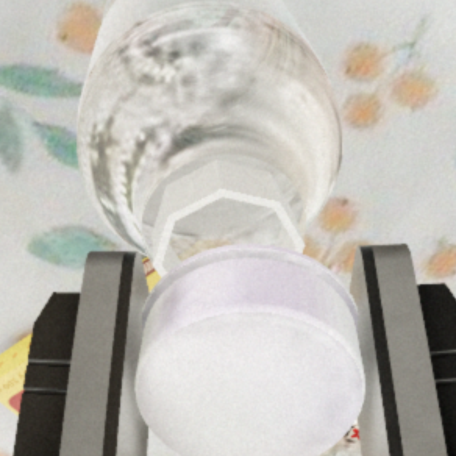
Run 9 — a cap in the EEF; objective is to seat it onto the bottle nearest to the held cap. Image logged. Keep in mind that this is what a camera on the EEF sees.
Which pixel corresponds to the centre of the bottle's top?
(229,256)

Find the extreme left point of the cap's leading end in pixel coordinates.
(142,345)

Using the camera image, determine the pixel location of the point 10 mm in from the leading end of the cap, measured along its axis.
(250,382)

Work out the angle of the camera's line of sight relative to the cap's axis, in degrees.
39°

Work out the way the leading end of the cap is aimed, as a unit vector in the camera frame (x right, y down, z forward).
[-0.05, -0.44, 0.90]

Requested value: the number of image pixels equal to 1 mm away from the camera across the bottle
4.9

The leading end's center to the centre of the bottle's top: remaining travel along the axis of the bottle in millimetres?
23.1 mm

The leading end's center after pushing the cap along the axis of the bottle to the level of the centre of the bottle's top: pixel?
(234,248)

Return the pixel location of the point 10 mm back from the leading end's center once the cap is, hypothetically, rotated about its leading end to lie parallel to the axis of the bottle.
(258,382)

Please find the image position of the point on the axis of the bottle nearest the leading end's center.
(244,343)

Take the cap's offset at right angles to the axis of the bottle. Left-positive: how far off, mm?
-1.0 mm

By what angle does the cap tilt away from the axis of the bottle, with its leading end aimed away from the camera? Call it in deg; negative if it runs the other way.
1

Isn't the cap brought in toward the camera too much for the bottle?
Yes

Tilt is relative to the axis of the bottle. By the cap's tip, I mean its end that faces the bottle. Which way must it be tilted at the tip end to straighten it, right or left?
left

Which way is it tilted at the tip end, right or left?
right
